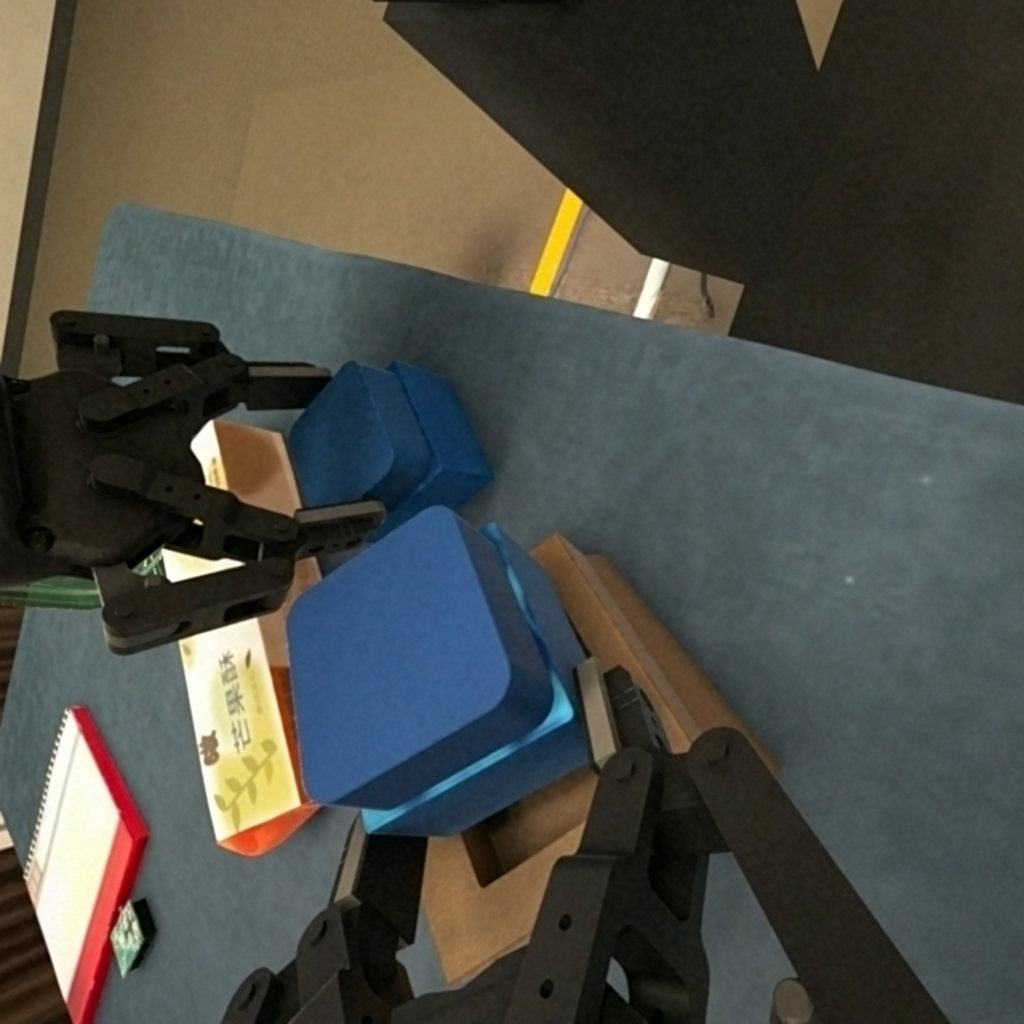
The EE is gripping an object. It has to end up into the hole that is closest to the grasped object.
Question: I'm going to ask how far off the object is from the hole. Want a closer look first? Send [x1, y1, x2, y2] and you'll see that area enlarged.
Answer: [290, 430, 850, 990]
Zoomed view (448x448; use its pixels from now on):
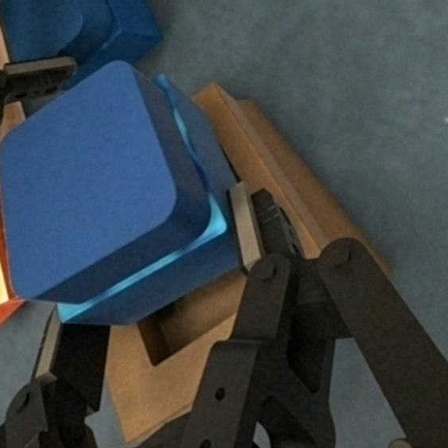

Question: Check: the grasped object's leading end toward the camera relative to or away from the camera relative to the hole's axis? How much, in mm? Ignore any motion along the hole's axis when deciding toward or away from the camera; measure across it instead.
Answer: away, 6.5 mm

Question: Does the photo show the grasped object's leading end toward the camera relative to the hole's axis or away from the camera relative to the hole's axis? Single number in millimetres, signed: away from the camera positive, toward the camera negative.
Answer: 6.5

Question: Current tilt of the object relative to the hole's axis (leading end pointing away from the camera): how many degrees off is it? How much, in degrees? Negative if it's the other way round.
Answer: 0

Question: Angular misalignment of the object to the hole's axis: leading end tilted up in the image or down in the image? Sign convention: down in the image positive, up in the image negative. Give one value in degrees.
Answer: 3

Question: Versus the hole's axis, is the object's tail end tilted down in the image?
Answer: no

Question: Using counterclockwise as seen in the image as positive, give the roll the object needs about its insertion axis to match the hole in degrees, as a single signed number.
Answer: 5
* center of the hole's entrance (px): (183, 239)
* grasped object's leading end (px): (167, 210)
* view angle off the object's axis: 32°
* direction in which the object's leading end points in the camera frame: [0.47, 0.45, 0.76]
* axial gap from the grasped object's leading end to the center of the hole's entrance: 7.0 mm
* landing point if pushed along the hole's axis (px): (175, 213)
